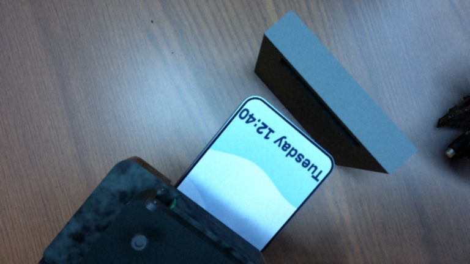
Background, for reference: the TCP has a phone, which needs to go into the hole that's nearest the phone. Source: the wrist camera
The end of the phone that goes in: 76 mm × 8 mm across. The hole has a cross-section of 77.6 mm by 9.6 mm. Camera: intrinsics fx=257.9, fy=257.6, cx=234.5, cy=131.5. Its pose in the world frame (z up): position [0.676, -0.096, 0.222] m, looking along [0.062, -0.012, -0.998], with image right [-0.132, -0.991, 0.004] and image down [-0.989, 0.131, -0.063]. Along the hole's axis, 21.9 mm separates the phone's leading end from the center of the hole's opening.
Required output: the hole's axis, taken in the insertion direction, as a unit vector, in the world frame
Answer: [0.55, -0.84, 0.00]
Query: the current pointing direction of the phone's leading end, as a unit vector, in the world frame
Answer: [0.67, -0.73, 0.11]
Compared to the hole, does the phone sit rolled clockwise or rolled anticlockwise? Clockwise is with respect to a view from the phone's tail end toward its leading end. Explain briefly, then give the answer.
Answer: Across its leading end, its midline runs from (258, 94) to (333, 157)
Matched to the hole, that would run from (257, 94) to (336, 159)
So it's rolled about 9° clockwise
Answer: Clockwise
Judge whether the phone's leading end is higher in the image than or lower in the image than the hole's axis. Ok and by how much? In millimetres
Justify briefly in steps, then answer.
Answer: Leading end at (296, 126), hole at (318, 103)
Gap along the axis ≈ 21.9 mm
Pushed straight in, it lands at (321, 105)
Its miss has a component of 3.1 px toward the bottom of the picture
Scale that way ≈ 1.52 px/mm
Offset = 3.1 / 1.52 = 2.0 mm
Answer: 2.0 mm lower
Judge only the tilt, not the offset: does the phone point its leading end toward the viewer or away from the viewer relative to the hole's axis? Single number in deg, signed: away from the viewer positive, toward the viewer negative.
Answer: -7
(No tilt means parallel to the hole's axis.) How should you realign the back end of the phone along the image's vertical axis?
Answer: Tilt it up
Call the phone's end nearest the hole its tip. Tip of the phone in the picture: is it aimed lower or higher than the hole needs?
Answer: higher
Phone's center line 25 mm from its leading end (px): (272, 155)
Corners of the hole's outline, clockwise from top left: (281, 57), (361, 147), (354, 147), (279, 62)
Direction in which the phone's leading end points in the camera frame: [0.64, -0.77, -0.06]
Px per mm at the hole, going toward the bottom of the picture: 1.5
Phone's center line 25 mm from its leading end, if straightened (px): (268, 151)
